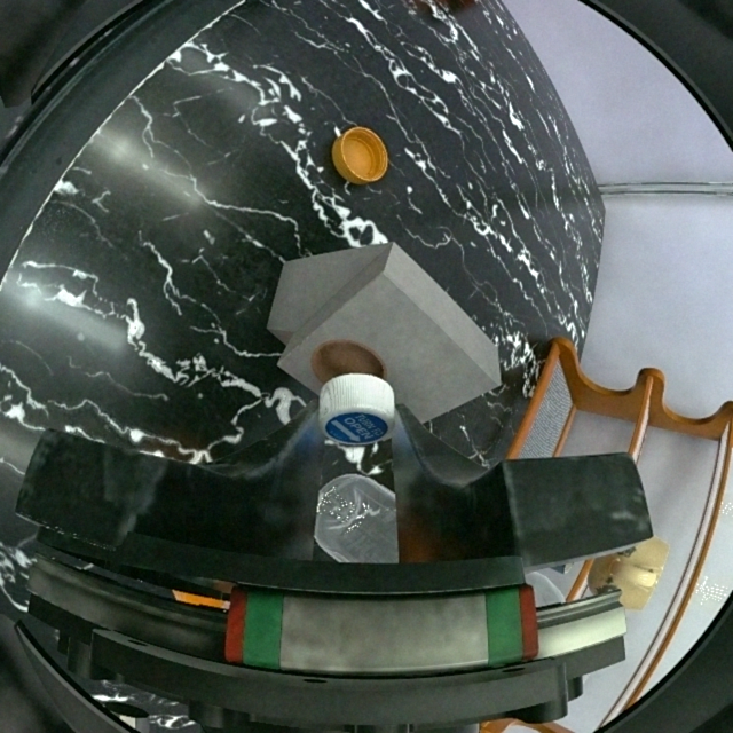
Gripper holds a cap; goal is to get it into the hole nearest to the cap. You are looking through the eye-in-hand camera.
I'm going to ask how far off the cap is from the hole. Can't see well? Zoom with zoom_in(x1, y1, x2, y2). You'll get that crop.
zoom_in(310, 300, 470, 460)
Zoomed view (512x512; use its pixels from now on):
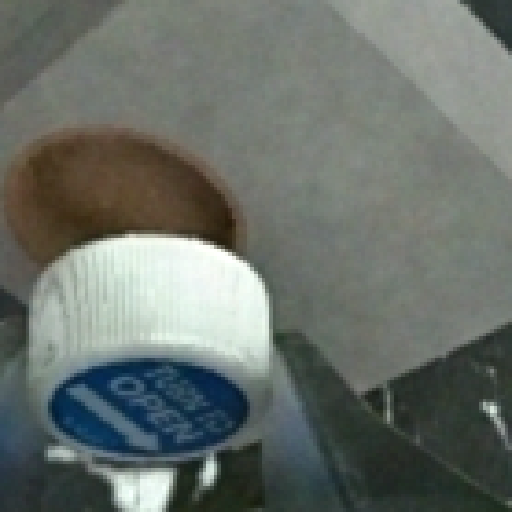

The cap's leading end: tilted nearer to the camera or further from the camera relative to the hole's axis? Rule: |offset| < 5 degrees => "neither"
neither

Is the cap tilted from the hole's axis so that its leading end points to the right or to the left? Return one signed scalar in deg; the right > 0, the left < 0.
-13

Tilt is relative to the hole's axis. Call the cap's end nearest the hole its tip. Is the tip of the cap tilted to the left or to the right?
The tip is tilted to the left.

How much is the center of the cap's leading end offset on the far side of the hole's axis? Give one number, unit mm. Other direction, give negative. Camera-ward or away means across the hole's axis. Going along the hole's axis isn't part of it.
0.8

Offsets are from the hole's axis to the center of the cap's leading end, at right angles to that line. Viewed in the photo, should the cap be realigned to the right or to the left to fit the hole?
Left

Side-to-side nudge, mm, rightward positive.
-6.7 mm

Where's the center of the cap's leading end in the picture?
(149, 305)

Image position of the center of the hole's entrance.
(122, 223)

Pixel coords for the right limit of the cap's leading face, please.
(263, 318)

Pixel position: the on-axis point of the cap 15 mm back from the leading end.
(148, 406)

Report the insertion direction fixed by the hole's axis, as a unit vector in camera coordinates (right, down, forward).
[0.20, -0.68, 0.70]

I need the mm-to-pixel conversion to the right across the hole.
7.4

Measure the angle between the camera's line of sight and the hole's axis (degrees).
47 degrees

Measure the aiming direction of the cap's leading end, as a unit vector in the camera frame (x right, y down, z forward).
[-0.01, -0.77, 0.63]

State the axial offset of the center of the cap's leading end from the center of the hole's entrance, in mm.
11.8 mm

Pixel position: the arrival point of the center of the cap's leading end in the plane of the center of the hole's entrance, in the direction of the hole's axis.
(168, 241)
